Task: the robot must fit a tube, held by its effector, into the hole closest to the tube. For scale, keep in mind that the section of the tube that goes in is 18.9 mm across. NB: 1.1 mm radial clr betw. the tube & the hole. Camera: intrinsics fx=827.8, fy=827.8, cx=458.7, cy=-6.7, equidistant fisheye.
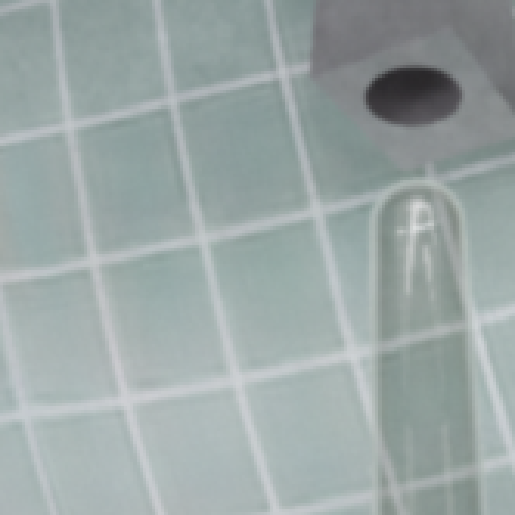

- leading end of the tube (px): (416, 185)
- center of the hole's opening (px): (413, 97)
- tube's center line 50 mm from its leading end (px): (425, 423)
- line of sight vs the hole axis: 52°
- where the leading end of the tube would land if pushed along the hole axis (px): (413, 103)
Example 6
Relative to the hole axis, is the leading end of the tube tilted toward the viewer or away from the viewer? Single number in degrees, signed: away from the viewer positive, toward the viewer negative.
0
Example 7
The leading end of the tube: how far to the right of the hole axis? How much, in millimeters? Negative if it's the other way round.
-0.1
